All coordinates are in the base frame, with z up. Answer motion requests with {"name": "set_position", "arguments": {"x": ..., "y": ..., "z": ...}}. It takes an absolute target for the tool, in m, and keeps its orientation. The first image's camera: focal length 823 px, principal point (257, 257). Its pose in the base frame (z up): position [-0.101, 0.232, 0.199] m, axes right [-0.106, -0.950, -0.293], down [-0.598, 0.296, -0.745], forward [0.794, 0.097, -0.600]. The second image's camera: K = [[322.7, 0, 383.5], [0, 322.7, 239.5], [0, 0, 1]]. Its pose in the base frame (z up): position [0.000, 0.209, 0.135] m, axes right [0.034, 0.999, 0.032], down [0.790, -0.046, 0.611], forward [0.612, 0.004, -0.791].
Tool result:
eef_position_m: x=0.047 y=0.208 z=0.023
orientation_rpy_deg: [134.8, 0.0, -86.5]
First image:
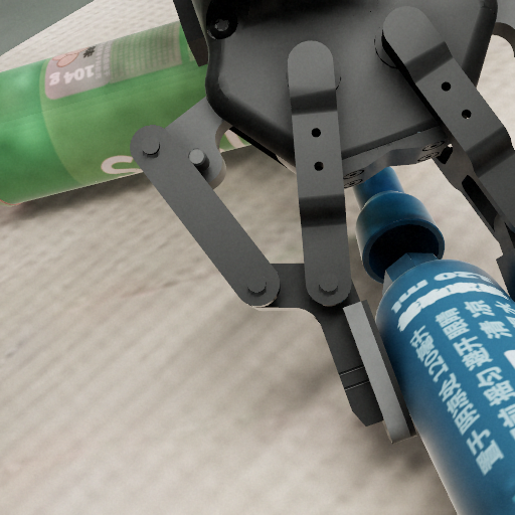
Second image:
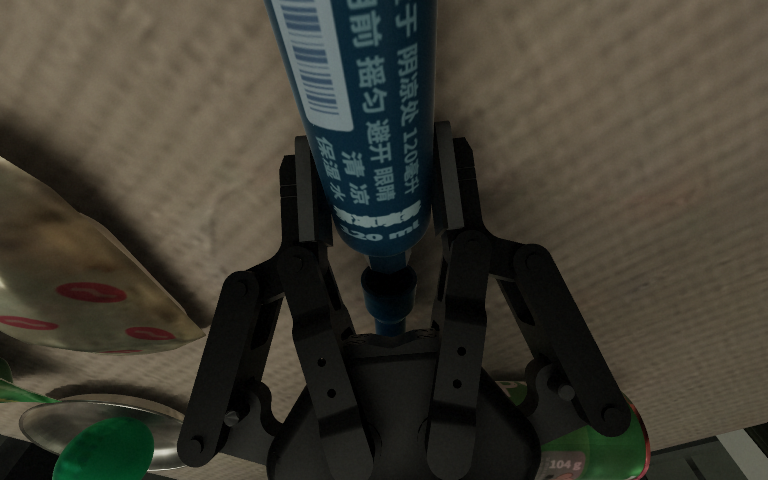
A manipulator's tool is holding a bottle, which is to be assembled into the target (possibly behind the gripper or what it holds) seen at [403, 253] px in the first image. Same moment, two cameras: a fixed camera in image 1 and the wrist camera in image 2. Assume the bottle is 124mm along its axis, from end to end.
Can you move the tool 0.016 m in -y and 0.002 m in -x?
{"name": "set_position", "arguments": {"x": 0.045, "y": 0.192, "z": 0.023}}
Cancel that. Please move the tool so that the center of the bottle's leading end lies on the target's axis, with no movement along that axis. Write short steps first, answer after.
Now at x=0.047 y=0.208 z=0.023
Move by x=0.000 y=0.000 z=0.002
x: 0.047 + 0.000 = 0.047
y: 0.208 + 0.000 = 0.208
z: 0.023 + 0.002 = 0.025
Answer: {"name": "set_position", "arguments": {"x": 0.047, "y": 0.208, "z": 0.025}}
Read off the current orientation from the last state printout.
[134.8, 0.0, -86.5]
